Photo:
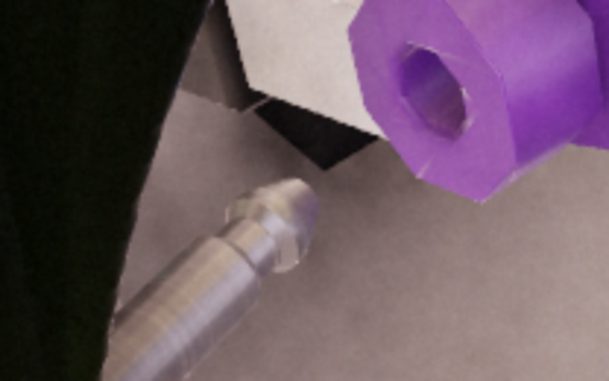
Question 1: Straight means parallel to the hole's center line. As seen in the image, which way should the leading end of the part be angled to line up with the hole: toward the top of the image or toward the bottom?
bottom
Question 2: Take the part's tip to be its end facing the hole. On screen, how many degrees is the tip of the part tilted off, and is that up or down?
9.6°, up
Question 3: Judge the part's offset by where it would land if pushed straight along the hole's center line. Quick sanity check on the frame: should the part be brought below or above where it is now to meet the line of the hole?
Above
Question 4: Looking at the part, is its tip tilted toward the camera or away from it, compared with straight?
away
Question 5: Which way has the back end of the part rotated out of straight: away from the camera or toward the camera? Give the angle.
Toward the camera, 8.8°
